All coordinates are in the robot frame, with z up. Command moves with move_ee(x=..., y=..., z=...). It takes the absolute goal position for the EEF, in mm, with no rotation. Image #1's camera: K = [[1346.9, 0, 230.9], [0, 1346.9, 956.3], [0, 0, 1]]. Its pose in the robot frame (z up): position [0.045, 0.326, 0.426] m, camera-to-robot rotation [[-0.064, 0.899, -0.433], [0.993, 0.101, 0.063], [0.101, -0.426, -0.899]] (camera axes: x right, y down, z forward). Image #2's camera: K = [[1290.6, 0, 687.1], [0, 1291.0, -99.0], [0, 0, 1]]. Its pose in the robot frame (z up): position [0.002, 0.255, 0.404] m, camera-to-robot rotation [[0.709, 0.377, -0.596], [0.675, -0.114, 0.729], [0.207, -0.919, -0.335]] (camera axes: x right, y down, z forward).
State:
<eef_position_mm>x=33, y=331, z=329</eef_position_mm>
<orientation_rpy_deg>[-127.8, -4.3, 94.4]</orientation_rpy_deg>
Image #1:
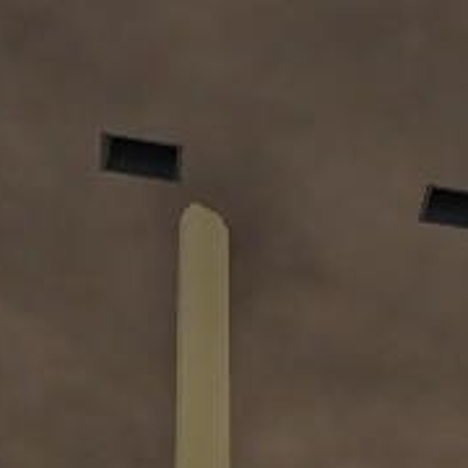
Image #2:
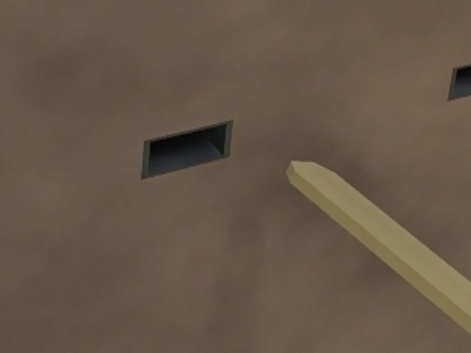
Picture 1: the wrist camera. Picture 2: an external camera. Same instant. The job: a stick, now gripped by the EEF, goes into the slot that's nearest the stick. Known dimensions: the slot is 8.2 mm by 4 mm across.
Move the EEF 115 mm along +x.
move_ee(x=148, y=331, z=329)

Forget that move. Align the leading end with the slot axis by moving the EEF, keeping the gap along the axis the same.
move_ee(x=33, y=323, z=329)
